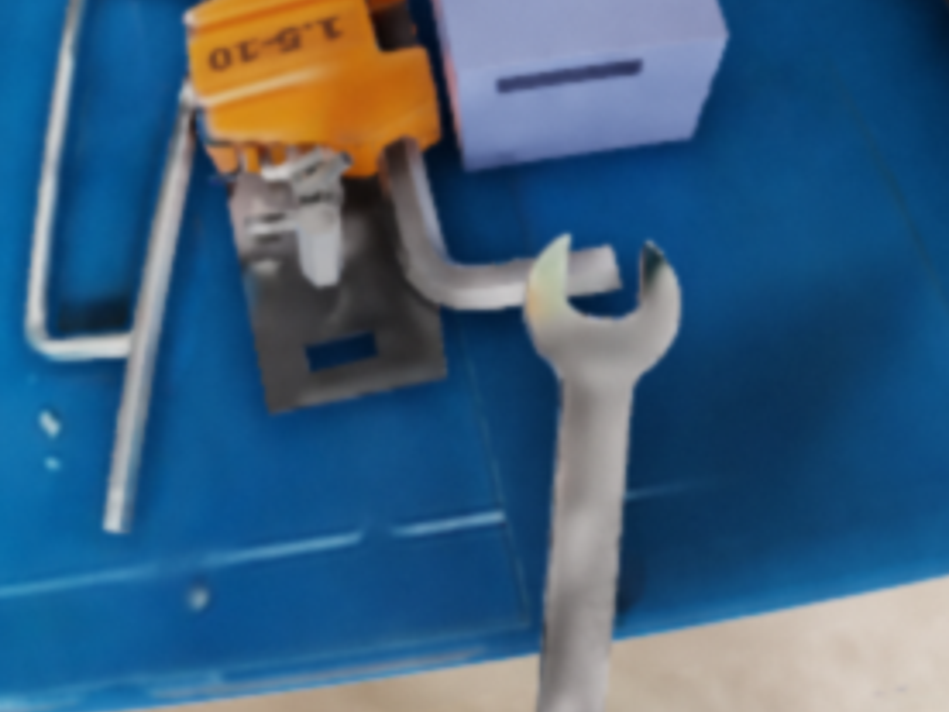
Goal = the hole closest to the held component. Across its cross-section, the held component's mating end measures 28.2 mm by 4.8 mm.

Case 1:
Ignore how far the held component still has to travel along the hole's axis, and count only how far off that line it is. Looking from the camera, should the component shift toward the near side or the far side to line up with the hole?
Far side

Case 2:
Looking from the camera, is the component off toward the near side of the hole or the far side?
Near side
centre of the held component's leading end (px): [606, 239]
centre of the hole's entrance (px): [569, 76]
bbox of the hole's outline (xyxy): [495, 58, 644, 94]
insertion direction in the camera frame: [-0.18, -0.97, 0.16]
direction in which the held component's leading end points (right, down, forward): [0.08, -0.99, 0.08]
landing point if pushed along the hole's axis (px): [567, 70]
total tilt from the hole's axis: 15.9°
